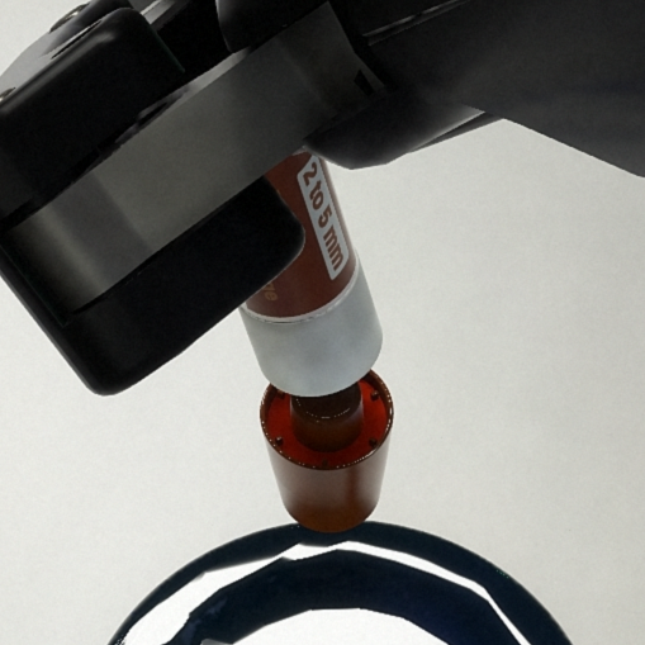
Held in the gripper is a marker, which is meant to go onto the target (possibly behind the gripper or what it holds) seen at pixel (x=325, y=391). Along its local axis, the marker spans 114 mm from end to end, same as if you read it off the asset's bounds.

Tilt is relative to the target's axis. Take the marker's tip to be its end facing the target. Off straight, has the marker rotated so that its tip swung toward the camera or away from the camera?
Toward the camera
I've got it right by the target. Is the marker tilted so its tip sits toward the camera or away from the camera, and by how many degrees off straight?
Tip toward the camera, 9.1°
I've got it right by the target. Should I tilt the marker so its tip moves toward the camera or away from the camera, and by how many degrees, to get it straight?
Tip away from the camera, 9.1°
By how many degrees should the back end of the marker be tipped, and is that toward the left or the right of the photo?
10.8°, toward the right.
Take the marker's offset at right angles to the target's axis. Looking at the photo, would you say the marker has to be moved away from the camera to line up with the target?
No
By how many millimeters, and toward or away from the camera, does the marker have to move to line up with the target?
3.6 mm toward the camera.
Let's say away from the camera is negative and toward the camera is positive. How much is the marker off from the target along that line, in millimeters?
-3.6 mm
